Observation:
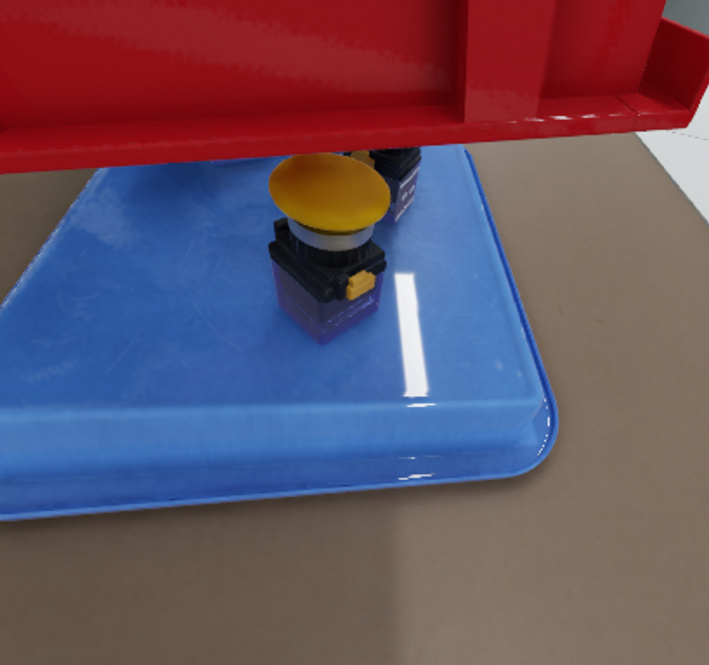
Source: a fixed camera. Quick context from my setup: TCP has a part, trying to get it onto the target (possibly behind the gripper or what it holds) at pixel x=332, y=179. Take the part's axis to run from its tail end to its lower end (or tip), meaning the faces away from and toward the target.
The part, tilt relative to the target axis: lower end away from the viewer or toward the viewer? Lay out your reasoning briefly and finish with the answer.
If it were straight, the part would be seen about 71° from end-on
It's seen about 77° from end-on
Its tail end leans 77 - 71 = 6° away from the viewer, so its lower end points toward the viewer
Answer: toward

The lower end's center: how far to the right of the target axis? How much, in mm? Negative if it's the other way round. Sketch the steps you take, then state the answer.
Lower end at [319, 60], target at [332, 179]
Gap along the axis ≈ 33.7 mm
Pushed straight on, it lands at [321, 177]
Its miss has a component of 10.5 px to the left
Scale that way ≈ 3.15 px/mm
Offset = 10.5 / 3.15 = 3.3 mm
Answer: -3.3

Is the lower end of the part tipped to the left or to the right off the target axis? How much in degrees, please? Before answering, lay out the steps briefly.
Lower end at [319, 60]
10 mm back along its center line: [308, 11]
If it were straight, that would be at [318, 13]
The difference has a component of 10.2 px to the left
At about 4.47 px/mm, that's 10.2 / 4.47 = 2.3 mm
Its tail end leans asin(2.3 / 10) = 13° that way, so its lower end points to the right
Answer: right, 13°

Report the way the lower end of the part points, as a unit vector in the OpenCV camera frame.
[0.00, 0.64, 0.77]
